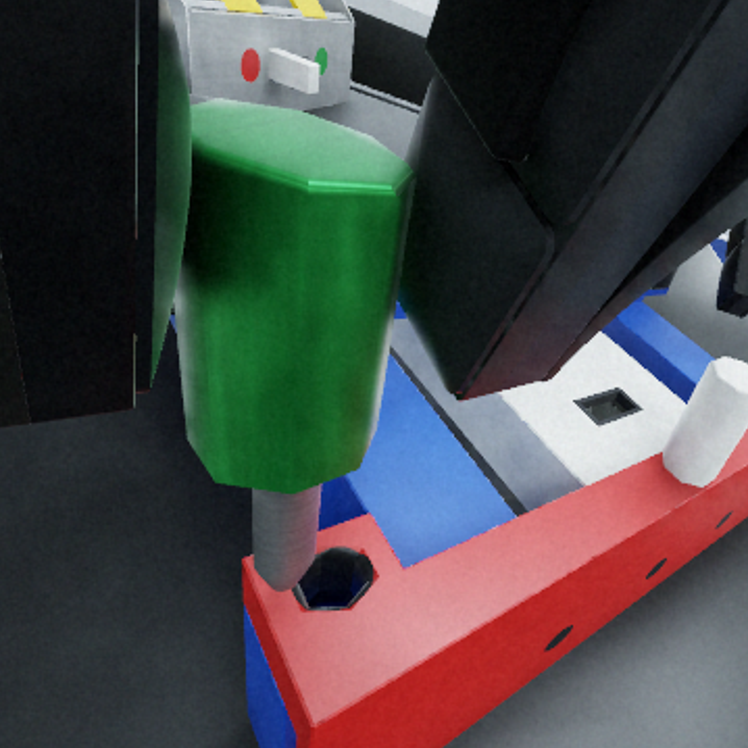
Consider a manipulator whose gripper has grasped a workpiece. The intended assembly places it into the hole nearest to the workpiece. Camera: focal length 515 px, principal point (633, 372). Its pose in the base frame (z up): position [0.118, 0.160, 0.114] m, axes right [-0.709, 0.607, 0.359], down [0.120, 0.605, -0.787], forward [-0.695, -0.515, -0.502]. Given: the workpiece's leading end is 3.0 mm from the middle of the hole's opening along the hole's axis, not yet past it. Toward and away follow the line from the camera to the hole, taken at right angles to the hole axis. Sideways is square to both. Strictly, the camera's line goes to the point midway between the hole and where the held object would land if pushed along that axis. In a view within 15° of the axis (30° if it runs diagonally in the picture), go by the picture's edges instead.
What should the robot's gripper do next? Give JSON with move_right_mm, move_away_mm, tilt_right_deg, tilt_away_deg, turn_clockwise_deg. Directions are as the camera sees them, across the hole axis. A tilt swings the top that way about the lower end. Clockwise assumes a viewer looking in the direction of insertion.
{"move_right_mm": 5.4, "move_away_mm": 1.8, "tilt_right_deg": 0, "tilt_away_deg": 1, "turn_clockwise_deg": 0}
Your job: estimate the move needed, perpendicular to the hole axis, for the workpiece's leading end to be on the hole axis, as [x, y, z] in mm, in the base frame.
[-5.7, -0.1, 0.0]
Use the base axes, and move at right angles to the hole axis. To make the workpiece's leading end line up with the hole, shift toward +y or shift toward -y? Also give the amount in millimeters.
0 mm
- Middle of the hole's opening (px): (334, 577)
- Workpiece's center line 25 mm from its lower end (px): (290, 432)
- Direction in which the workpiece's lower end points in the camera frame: [-0.37, 0.78, 0.51]
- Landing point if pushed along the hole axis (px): (283, 595)
